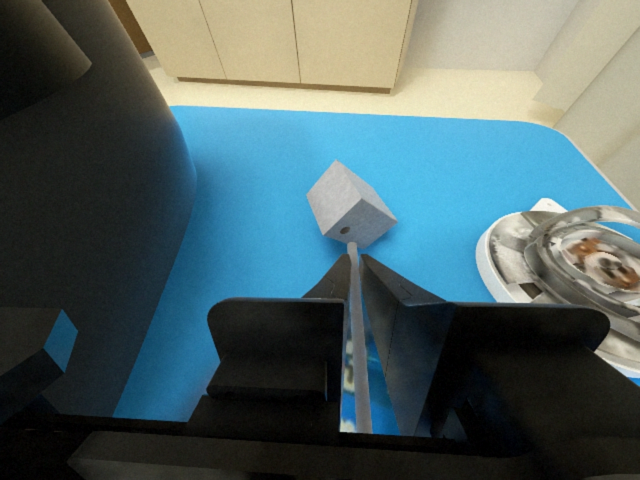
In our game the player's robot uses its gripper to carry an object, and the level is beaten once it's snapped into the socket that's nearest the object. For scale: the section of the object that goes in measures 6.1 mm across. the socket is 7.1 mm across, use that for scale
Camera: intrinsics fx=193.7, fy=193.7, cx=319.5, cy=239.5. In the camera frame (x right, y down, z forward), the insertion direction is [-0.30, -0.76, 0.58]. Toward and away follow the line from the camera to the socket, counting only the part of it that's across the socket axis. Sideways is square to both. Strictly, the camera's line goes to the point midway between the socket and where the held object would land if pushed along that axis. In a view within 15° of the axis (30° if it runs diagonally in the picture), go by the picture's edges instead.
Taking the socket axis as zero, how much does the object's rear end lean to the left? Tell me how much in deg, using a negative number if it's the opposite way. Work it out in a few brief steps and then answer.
Leading end at [351, 244]
50 mm back along its center line: [357, 328]
If it were straight, that would be at [392, 322]
The difference has a component of 33.0 px to the left
At about 2.04 px/mm, that's 33.0 / 2.04 = 16.2 mm
Its rear end leans asin(16.2 / 50) = 19° that way, so its leading end points to the right
Final answer: 19

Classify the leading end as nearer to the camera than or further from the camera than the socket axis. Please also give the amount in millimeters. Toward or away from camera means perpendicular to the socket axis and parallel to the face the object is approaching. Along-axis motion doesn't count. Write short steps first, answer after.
Leading end at [351, 244], socket at [345, 230]
Gap along the axis ≈ 8.9 mm
Pushed straight in, it lands at [346, 233]
Its miss has a component of 3.6 px further from the camera
Scale that way ≈ 0.86 px/mm
Offset = 3.6 / 0.86 = 4.2 mm
Final answer: further, 4.2 mm
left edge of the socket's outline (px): [340, 232]
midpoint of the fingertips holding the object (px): [352, 262]
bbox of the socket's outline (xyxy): [340, 226, 350, 234]
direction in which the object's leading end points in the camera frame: [0.03, -0.82, 0.57]
